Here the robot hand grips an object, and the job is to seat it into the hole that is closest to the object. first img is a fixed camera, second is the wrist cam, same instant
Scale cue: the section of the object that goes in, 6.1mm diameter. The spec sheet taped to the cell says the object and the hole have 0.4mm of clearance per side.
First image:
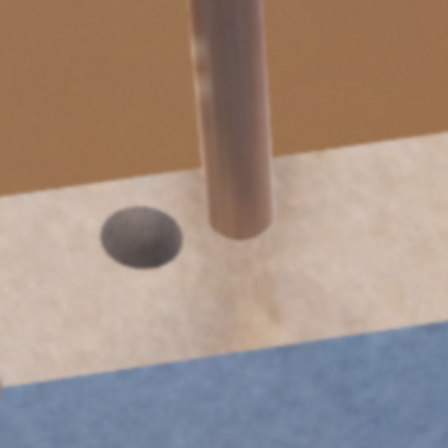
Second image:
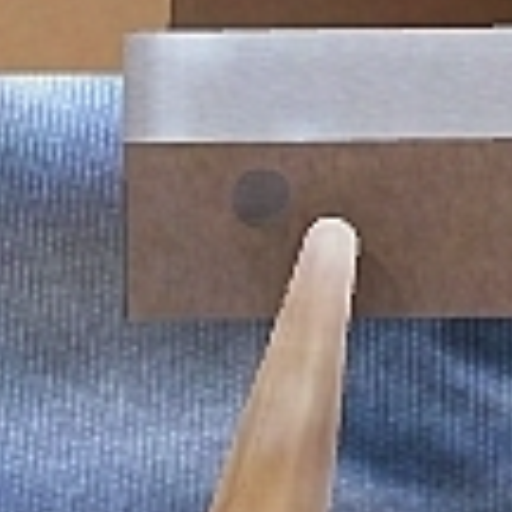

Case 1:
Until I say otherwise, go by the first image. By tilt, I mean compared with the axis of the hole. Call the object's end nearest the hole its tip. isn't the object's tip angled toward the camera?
yes

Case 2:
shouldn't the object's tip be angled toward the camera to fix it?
no

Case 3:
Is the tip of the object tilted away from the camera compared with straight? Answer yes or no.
no

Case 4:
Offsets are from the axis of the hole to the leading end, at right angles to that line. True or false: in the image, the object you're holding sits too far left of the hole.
False

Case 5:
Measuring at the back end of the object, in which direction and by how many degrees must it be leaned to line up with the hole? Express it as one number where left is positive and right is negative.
-7.8°

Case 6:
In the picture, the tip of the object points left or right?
right

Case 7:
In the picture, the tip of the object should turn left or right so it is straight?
left

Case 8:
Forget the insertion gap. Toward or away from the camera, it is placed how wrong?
Too much toward the camera

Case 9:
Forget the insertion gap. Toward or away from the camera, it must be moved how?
Away from the camera

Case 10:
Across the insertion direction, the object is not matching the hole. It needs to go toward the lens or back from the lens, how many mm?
Back from the lens, 1 mm.
